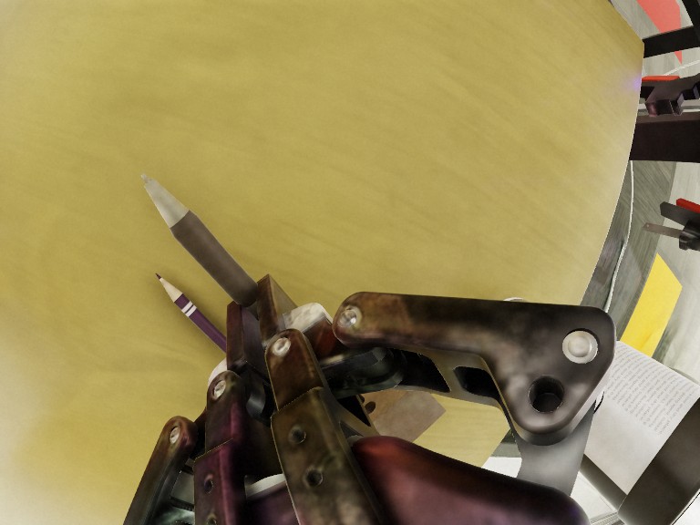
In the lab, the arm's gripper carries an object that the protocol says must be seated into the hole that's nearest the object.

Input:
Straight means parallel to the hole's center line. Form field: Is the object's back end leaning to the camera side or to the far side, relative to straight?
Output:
The back end leans 15.9° to the camera side.
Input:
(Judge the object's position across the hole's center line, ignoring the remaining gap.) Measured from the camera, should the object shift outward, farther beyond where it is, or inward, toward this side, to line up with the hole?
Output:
Inward
